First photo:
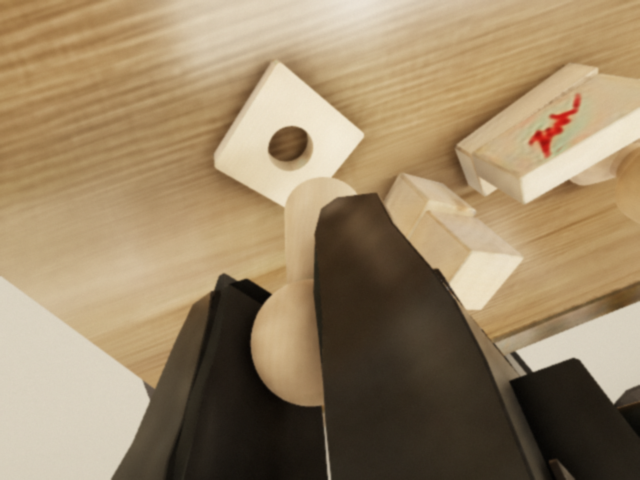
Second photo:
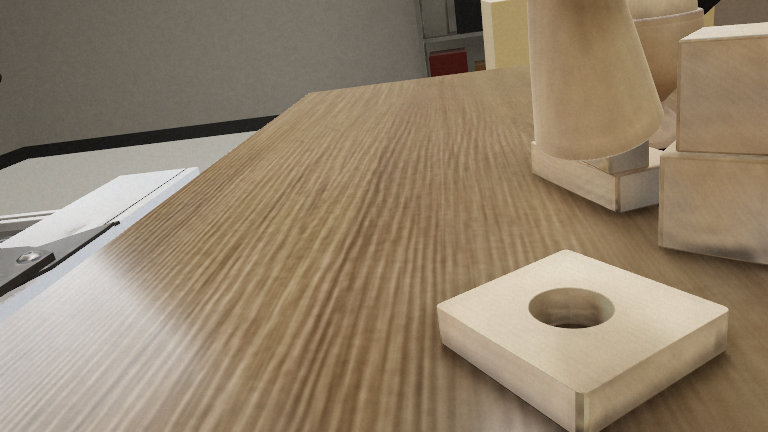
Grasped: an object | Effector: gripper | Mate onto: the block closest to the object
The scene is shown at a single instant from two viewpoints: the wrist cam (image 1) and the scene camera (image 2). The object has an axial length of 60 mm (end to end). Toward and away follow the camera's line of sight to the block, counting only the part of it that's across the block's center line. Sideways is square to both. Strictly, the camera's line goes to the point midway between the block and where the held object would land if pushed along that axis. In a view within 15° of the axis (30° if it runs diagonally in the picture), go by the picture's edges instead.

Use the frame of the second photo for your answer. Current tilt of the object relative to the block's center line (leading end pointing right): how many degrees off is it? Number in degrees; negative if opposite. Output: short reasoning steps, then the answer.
Leading end at (596, 126)
20 mm back along its center line: (579, 32)
If it were straight, that would be at (595, 22)
The difference has a component of 16.8 px left
At about 5.77 px/mm, that's 16.8 / 5.77 = 2.9 mm
Its tail end leans asin(2.9 / 20) = 8° that way, so its leading end points right
Answer: +8
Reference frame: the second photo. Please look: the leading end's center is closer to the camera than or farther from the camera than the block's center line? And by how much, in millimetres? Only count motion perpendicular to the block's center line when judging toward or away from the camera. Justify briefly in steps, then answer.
The second photo: leading end at (596, 126), block at (572, 306)
The first photo: leading end at (323, 214), block at (291, 150)
Let g be the gap along the axis, d the offset away from the second photo's camera, and s the offset to the right in the second photo
s ≈ 5.8 mm
In the second photo it looks 35.6 mm out along the axis: 0.87 g + 0.5 d - 0.01 s = 35.6
In the first photo it looks 0.4 mm across the axis (right is positive): 0.94 d - 0.33 s = 0.4
Solving: g = 39.6 mm, d = 2.5 mm
Answer: 2.5 mm farther
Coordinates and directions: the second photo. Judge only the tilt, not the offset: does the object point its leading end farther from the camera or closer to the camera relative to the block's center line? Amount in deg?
17° farther
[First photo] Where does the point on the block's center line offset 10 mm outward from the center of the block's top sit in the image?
(296, 160)
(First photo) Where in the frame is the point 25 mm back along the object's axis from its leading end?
(319, 258)
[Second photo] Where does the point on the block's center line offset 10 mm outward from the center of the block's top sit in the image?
(571, 266)
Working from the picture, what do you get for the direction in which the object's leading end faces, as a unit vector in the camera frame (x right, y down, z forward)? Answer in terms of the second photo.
[0.35, 0.77, 0.53]
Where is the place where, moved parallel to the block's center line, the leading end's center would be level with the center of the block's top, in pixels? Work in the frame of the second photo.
(599, 302)
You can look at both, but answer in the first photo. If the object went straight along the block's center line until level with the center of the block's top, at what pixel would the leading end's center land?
(298, 163)
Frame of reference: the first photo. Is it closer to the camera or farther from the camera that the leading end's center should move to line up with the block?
Closer
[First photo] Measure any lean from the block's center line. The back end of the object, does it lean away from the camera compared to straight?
No
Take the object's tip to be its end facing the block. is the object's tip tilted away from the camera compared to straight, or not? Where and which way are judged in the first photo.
yes
